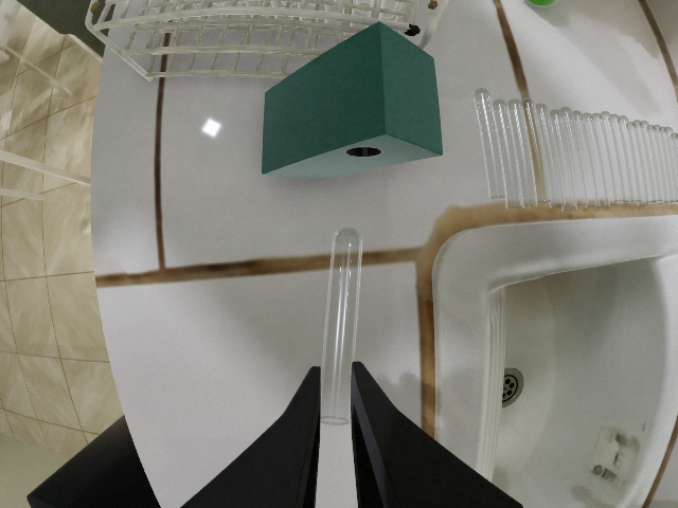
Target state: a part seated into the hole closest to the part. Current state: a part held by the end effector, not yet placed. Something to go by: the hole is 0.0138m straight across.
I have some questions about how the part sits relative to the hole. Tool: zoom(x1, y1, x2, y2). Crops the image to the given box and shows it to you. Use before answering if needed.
zoom(250, 100, 490, 340)
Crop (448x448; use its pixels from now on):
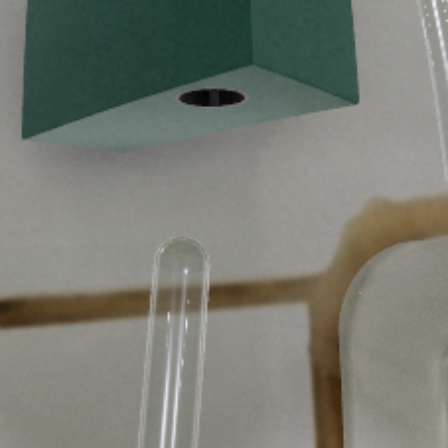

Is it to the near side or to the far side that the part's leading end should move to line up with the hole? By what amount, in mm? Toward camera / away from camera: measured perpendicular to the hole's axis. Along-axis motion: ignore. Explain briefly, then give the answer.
Leading end at [183, 238], hole at [211, 98]
Gap along the axis ≈ 29.1 mm
Pushed straight in, it lands at [182, 100]
Its miss has a component of 1.9 px to the far side
Scale that way ≈ 1.27 px/mm
Offset = 1.9 / 1.27 = 1.5 mm
So: 1.5 mm to the near side

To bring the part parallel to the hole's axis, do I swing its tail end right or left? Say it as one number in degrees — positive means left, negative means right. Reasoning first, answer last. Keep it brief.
Leading end at [183, 238]
30 mm back along its center line: [172, 383]
If it were straight, that would be at [184, 382]
The difference has a component of 10.3 px left
At about 4.98 px/mm, that's 10.3 / 4.98 = 2.1 mm
Its tail end leans asin(2.1 / 30) = 4° that way, so its leading end points right
So: -4

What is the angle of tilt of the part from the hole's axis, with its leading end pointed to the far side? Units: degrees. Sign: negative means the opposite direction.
+18
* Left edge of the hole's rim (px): [178, 98]
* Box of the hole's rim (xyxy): [178, 88, 244, 106]
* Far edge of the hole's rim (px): [211, 106]
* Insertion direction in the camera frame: [-0.01, -1.00, -0.03]
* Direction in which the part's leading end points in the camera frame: [0.08, -0.96, 0.28]
